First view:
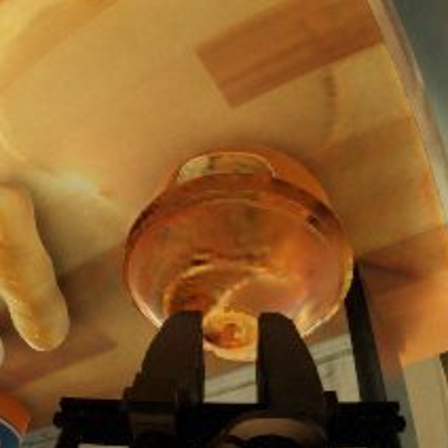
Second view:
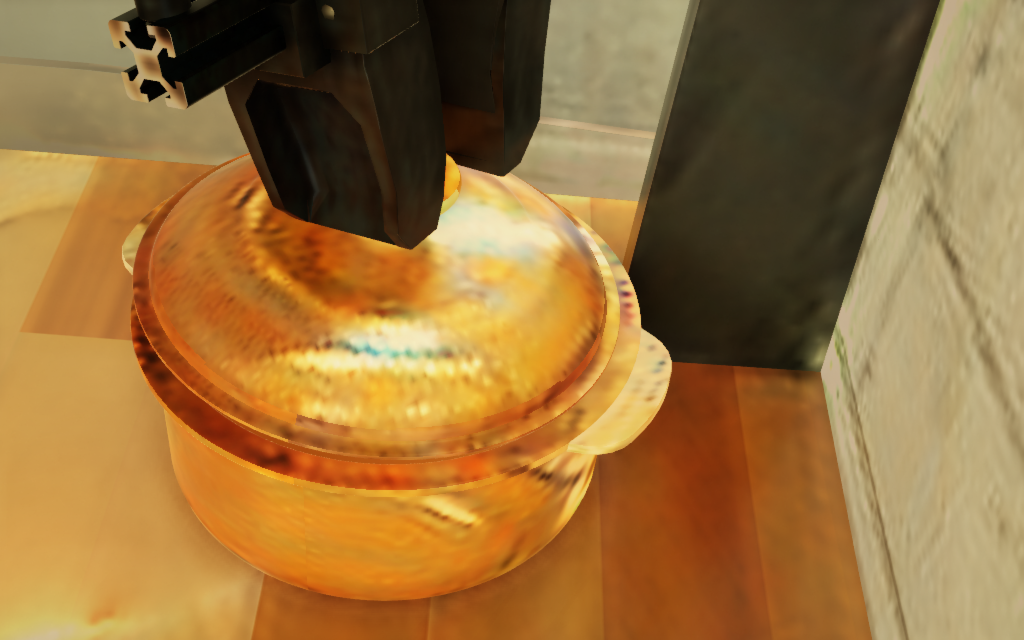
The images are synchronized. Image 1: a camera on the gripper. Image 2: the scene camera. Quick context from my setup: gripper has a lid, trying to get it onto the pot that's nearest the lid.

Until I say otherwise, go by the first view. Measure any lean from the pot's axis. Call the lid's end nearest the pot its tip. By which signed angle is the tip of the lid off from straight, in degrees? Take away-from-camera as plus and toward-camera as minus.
-4°

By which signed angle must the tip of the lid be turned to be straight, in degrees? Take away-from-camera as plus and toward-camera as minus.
+4°

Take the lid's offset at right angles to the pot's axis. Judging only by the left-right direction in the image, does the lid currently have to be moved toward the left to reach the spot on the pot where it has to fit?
No

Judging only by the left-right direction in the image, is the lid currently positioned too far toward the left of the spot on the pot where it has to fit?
Yes

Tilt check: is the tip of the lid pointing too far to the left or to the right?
left

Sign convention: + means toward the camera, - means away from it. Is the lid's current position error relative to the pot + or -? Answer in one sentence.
The error is +.

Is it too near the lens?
Yes
